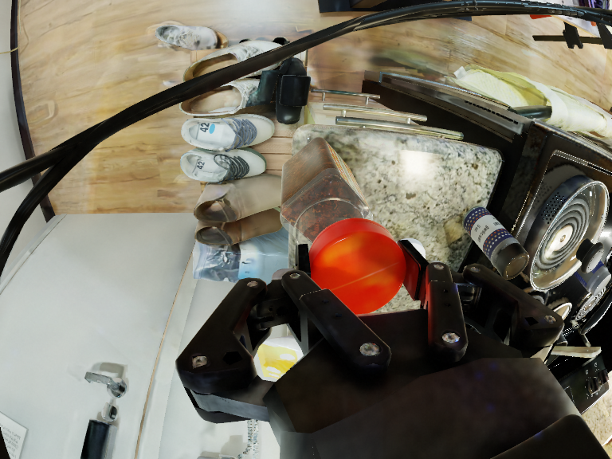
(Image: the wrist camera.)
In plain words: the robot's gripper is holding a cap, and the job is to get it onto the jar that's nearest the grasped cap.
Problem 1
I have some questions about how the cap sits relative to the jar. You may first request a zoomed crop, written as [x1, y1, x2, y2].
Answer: [270, 170, 480, 380]
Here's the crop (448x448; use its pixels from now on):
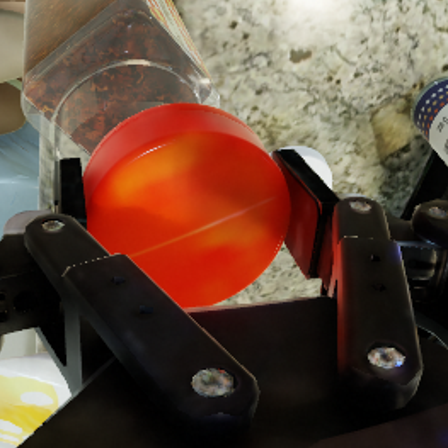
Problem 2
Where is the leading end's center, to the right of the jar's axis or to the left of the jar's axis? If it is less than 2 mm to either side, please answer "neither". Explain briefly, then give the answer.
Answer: Leading end at (177, 192), jar at (137, 169)
Gap along the axis ≈ 14.0 mm
Pushed straight on, it lands at (168, 162)
Its miss has a component of 31.4 px to the right
Scale that way ≈ 3.25 px/mm
Offset = 31.4 / 3.25 = 9.7 mm
Answer: Right
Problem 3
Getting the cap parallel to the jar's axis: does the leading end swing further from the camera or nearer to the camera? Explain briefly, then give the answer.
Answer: Leading end at (177, 192)
20 mm back along its center line: (190, 227)
If it were straight, that would be at (191, 241)
The difference has a component of 12.0 px nearer to the camera
At about 2.55 px/mm, that's 12.0 / 2.55 = 4.7 mm
Its rear end leans asin(4.7 / 20) = 14° that way, so its leading end points further from the camera
Answer: Nearer
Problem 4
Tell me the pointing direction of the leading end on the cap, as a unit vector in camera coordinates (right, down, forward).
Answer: [-0.03, -0.37, 0.93]
